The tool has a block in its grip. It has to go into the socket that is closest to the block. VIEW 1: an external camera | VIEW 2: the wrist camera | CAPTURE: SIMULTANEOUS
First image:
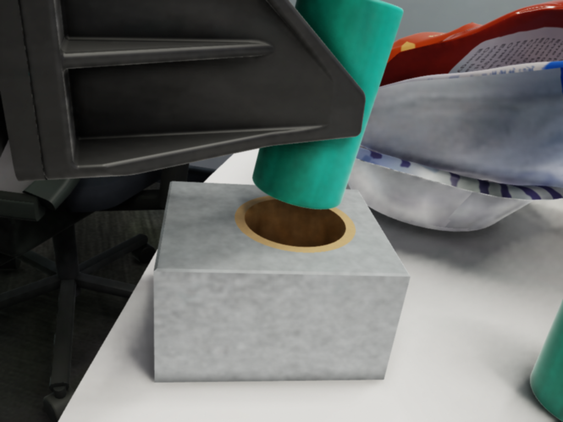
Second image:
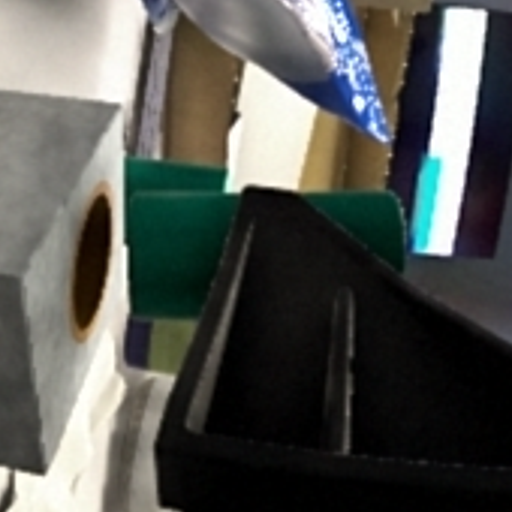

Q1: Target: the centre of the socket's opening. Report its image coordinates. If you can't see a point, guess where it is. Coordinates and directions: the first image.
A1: (295, 220)
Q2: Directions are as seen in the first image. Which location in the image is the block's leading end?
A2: (296, 190)
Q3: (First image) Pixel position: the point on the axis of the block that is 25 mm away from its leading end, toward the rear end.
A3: (318, 115)
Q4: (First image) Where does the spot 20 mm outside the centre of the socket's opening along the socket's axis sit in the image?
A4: (302, 163)
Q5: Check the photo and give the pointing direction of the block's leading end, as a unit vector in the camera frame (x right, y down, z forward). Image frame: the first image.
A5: [-0.25, 0.89, 0.37]
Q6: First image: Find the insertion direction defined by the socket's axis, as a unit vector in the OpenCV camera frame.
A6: [-0.10, 0.89, 0.44]
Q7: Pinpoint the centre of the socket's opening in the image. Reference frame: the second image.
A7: (94, 262)
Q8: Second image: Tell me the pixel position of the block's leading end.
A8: (132, 256)
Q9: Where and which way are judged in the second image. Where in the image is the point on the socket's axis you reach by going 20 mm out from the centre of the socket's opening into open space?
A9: (178, 274)
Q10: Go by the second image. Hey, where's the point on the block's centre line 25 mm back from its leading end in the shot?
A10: (242, 256)
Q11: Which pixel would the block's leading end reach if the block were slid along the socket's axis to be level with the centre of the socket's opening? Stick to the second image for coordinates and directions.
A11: (93, 250)
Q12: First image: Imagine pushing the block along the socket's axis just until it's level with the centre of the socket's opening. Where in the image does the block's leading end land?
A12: (293, 215)
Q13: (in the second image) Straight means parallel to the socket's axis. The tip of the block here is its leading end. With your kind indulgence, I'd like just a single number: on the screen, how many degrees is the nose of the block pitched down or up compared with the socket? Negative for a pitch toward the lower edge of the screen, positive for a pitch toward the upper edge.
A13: -8°
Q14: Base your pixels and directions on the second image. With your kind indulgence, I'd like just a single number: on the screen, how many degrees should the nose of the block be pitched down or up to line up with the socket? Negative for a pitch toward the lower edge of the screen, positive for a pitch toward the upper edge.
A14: +8°
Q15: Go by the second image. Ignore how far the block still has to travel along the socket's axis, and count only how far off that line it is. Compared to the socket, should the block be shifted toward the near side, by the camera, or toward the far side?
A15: Toward the far side, 2.4 mm.
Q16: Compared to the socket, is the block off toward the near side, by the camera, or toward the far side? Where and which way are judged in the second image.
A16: Toward the near side, 2.4 mm.
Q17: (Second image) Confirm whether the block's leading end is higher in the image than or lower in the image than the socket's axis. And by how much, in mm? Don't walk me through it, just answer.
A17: 2.7 mm higher
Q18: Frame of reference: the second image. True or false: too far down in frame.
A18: False
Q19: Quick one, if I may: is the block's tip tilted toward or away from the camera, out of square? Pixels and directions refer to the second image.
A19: Toward
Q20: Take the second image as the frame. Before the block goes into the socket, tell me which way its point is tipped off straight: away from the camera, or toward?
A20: Toward
